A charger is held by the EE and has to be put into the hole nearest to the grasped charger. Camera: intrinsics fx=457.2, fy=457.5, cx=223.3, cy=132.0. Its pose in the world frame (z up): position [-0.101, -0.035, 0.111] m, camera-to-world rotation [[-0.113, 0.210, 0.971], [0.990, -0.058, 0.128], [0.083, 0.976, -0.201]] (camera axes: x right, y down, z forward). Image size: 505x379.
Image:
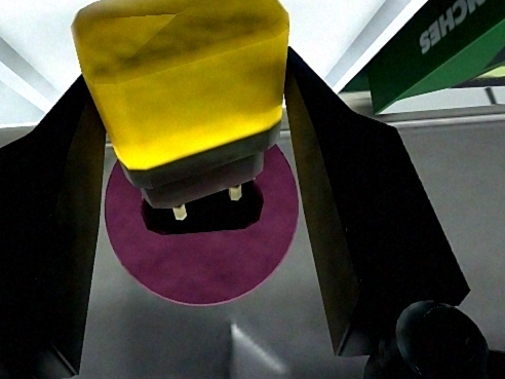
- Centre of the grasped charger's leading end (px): (208, 207)
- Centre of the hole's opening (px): (201, 203)
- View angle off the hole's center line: 3°
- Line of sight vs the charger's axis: 27°
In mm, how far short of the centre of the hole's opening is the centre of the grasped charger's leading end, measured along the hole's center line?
Hard to tell when looking along the axis: about 0 to 15 mm. A side view would settle it.
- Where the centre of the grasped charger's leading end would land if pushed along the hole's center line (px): (208, 207)
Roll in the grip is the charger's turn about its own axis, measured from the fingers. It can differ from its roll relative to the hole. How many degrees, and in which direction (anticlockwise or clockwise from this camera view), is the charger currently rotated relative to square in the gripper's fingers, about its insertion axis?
16°, anticlockwise
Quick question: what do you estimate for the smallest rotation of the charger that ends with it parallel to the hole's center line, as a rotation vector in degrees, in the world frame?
[-2, 25, -2]
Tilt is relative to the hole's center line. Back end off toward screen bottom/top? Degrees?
Toward screen top, 24°
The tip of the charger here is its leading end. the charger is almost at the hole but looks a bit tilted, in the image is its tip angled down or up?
its tip is angled down.
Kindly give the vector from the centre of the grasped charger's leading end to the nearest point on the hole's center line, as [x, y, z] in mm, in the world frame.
[0.2, -2.0, -1.5]
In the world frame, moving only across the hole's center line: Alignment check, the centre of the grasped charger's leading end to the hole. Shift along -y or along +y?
-y
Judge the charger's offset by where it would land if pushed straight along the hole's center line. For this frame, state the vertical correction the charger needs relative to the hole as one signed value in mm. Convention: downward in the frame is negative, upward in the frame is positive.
+1.3 mm
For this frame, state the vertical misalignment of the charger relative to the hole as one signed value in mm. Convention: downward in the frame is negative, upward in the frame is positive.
-1.3 mm
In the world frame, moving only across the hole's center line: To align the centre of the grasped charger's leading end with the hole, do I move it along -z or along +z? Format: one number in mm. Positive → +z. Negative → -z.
-1.5
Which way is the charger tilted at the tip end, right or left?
Right
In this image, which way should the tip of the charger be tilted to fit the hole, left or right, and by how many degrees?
Left, 4 degrees
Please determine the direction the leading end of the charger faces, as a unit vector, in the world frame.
[0.90, 0.11, 0.42]
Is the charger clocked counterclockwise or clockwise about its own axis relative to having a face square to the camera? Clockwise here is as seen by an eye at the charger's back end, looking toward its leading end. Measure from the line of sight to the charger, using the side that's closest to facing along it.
Counterclockwise
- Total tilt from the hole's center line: 25°
